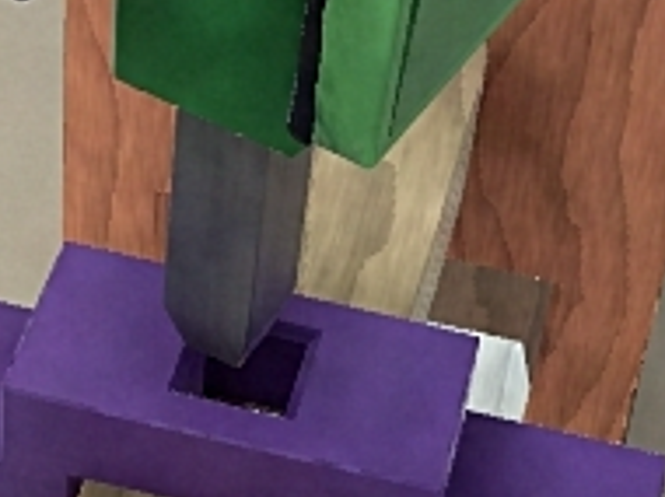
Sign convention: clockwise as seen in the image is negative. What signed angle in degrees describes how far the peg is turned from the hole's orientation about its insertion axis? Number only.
-16

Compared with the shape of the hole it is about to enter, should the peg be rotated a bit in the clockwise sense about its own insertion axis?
No

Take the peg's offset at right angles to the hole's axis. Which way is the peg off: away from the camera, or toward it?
away

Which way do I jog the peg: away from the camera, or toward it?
toward

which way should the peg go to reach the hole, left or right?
right

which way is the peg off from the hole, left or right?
left
